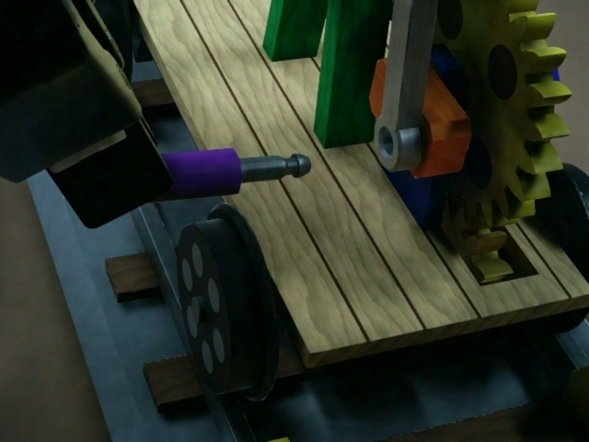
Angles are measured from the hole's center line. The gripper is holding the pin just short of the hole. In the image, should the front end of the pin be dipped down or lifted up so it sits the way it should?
up

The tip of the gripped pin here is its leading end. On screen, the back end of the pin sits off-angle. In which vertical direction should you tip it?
Down

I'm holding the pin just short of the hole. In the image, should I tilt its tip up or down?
Up

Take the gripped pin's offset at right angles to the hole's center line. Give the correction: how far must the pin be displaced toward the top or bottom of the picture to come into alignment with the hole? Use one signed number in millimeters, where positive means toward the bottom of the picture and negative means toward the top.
-2.2 mm

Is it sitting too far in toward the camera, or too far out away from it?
Too far out away from it

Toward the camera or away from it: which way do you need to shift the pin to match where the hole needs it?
Toward

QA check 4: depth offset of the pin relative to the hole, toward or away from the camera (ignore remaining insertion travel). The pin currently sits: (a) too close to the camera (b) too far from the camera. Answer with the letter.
b

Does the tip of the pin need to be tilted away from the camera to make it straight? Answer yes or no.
no
